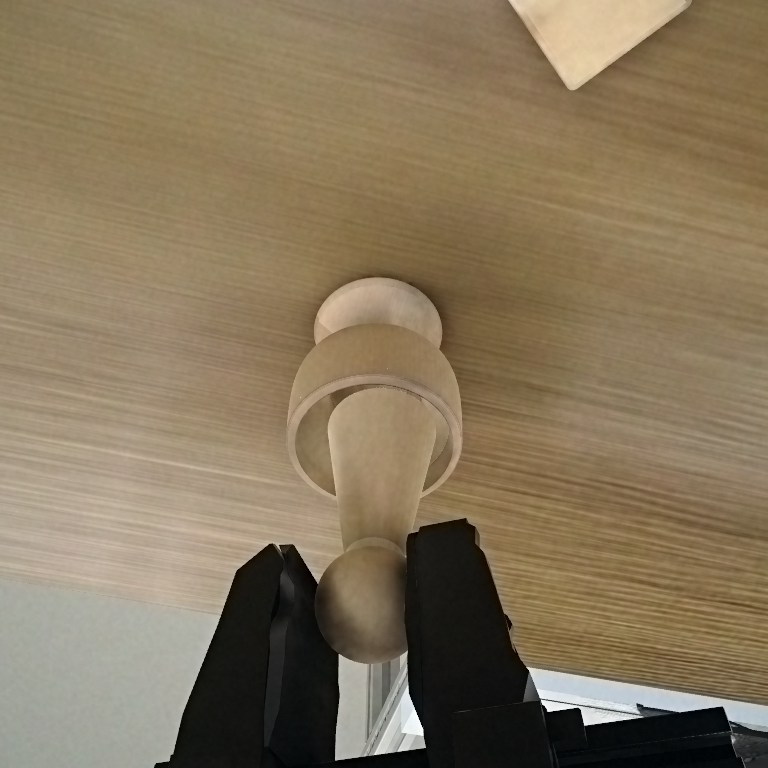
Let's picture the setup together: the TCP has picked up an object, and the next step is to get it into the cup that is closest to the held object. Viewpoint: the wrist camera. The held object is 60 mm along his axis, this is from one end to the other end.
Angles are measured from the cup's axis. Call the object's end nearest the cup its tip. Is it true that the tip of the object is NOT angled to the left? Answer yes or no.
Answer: yes
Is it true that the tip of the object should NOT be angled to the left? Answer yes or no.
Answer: no
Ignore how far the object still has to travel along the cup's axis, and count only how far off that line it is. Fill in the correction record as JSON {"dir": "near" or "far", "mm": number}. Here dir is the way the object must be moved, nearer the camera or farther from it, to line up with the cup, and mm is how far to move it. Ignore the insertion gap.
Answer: {"dir": "far", "mm": 22.1}
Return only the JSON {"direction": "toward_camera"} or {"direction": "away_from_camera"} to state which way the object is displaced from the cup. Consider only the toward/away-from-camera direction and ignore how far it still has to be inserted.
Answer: {"direction": "toward_camera"}
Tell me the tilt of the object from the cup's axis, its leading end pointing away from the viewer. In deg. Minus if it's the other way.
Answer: +2
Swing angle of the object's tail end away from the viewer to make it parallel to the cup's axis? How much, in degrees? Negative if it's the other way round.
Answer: +2
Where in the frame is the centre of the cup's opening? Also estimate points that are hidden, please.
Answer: (374, 446)
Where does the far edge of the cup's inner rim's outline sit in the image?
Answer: (373, 502)
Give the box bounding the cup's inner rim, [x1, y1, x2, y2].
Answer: [295, 383, 452, 502]
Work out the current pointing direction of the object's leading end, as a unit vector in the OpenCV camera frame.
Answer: [0.03, -0.56, 0.82]
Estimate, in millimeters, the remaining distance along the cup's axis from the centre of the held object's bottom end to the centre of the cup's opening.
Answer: 19.9 mm
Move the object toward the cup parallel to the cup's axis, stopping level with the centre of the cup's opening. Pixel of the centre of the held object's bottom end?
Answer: (382, 380)
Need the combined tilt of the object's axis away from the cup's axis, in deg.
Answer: 3°
